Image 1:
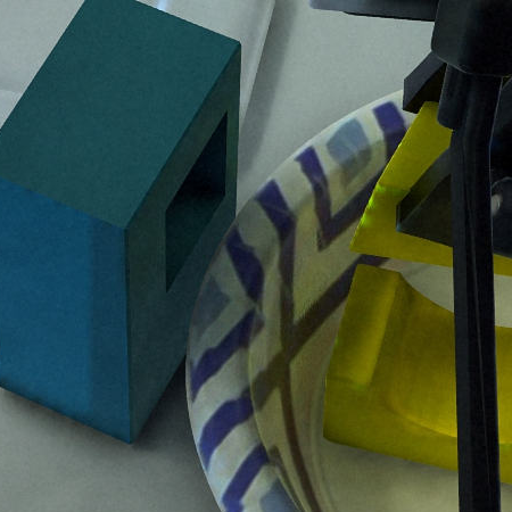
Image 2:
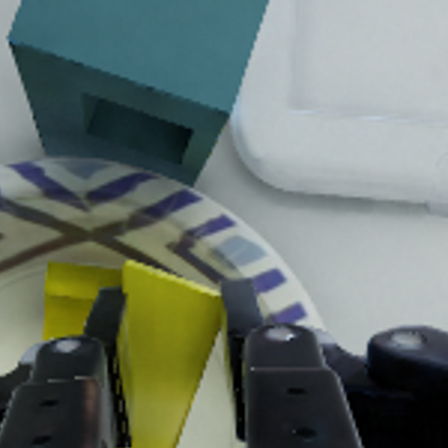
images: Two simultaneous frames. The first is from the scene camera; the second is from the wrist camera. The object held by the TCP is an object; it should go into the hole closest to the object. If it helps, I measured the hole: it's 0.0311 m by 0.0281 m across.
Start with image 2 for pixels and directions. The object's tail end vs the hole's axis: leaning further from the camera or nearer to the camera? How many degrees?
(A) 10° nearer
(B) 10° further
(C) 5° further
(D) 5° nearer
B
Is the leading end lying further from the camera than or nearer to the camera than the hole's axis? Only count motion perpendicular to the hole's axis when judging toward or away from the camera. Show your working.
Image 2: leading end at (174, 277), hole at (135, 131)
Image 1: leading end at (388, 172), hole at (196, 203)
Let g be the gap along the axis, d the offset away from image 2's camera, and s the offset to the right in image 2
s ≈ 21.2 mm
In image 2 it looks 29.6 mm out along the axis: 0.95 g + 0.31 d - 0.02 s = 29.6
In image 1 it looks -20.9 mm across the axis (down is positive): 0.53 d - 0.85 s = -20.9
Solving: g = 33.4 mm, d = -5.4 mm
=> nearer
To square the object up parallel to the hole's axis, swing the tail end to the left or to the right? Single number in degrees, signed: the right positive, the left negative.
1
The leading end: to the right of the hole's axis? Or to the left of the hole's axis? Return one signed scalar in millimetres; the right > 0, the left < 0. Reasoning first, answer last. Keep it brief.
Leading end at (174, 277), hole at (135, 131)
Gap along the axis ≈ 33.3 mm
Pushed straight in, it lands at (216, 152)
Its miss has a component of 83.9 px to the right
Scale that way ≈ 3.95 px/mm
Offset = 83.9 / 3.95 = 21.2 mm
=> 21.2
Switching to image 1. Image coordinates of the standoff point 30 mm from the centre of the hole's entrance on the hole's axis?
(328, 258)
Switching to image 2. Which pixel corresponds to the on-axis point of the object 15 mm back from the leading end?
(153, 335)
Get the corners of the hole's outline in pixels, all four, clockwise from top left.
(80, 91), (194, 129), (180, 165), (85, 133)
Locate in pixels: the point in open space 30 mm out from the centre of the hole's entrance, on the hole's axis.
(96, 240)
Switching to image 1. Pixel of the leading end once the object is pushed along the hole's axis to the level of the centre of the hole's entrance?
(242, 113)
